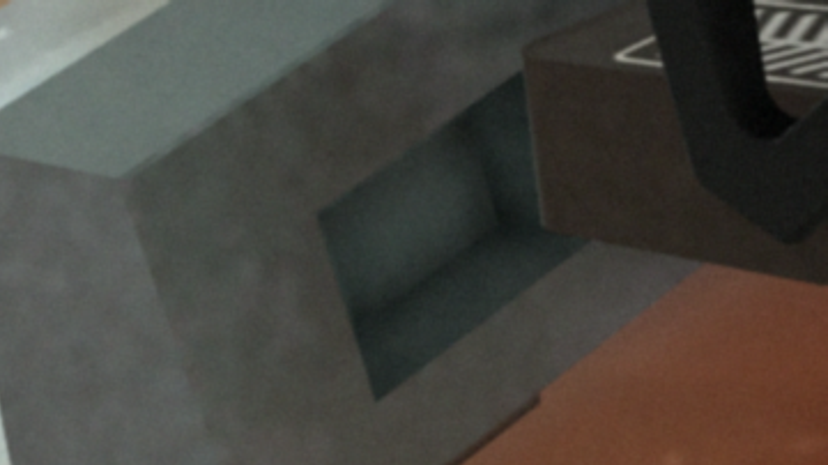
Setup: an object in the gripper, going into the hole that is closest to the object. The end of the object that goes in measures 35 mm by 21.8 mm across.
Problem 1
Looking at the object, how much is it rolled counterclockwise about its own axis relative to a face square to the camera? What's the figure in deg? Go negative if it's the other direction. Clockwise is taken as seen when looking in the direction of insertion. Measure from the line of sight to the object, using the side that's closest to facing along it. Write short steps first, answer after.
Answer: Across its leading end, its midline runs from (597, 13) to (616, 182)
Square to the camera, that would run from (620, 10) to (593, 186)
So it's rolled about 22° counterclockwise
=> 22
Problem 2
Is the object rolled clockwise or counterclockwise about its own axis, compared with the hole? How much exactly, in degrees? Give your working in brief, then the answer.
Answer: Across its leading end, its midline runs from (597, 13) to (616, 182)
Matched to the hole, that would run from (586, 19) to (626, 175)
So it's rolled about 11° clockwise
=> clockwise, 11°
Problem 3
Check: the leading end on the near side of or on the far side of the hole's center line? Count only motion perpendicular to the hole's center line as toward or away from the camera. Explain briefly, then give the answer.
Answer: Leading end at (607, 98), hole at (458, 228)
Gap along the axis ≈ 1.8 mm
Pushed straight in, it lands at (595, 97)
Its miss has a component of 111.5 px to the far side
Scale that way ≈ 5.66 px/mm
Offset = 111.5 / 5.66 = 19.7 mm
=> far side
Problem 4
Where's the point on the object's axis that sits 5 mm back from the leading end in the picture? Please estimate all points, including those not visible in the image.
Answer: (638, 103)
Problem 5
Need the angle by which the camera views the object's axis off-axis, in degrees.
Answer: 49°
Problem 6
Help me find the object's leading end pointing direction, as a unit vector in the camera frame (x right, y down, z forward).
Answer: [-0.62, -0.18, 0.76]
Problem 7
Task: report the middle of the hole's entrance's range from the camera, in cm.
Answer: 35.2 cm
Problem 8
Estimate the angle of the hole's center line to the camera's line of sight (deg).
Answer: 46°
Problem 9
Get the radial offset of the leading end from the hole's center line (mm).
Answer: 27.0 mm
